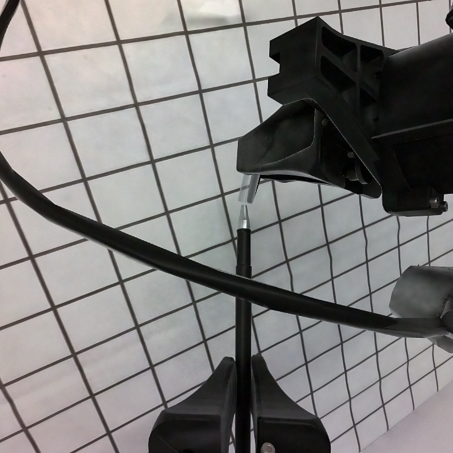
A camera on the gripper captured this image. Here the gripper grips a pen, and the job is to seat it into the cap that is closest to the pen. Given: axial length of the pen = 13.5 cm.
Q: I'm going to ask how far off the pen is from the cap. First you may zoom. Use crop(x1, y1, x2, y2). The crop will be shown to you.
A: crop(200, 170, 300, 270)
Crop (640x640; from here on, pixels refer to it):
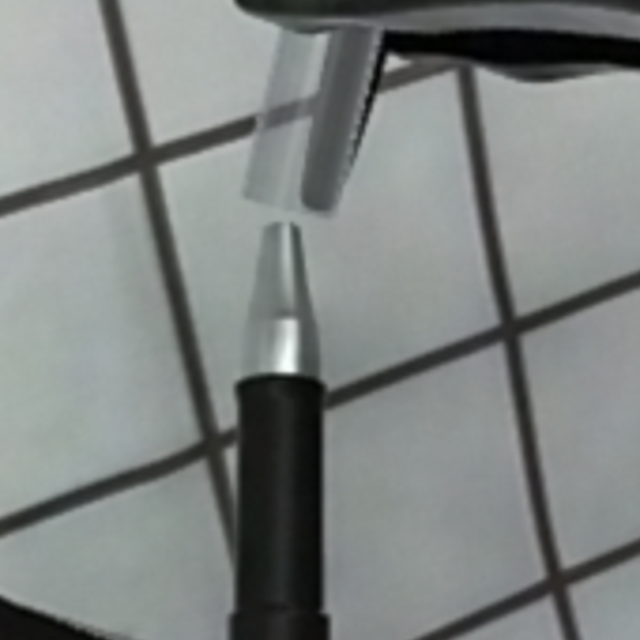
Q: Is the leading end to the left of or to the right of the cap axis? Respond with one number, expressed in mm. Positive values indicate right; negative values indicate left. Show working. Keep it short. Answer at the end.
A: Leading end at (281, 226), cap at (287, 209)
Gap along the axis ≈ 1.6 mm
Pushed straight in, it lands at (285, 209)
Its miss has a component of 2.2 px left
Scale that way ≈ 10.46 px/mm
Offset = 2.2 / 10.46 = 0.2 mm
Final answer: -0.2
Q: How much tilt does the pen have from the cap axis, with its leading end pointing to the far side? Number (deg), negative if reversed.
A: 20
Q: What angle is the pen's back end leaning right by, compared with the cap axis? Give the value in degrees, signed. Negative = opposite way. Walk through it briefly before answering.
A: Leading end at (281, 226)
30 mm back along its center line: (279, 541)
If it were straight, that would be at (207, 533)
The difference has a component of 70.4 px right
At about 10.79 px/mm, that's 70.4 / 10.79 = 6.5 mm
Its back end leans asin(6.5 / 30) = 13° that way, so its leading end points left
Final answer: 13
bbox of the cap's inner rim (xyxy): [242, 198, 332, 219]
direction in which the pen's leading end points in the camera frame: [0.02, -0.97, 0.25]
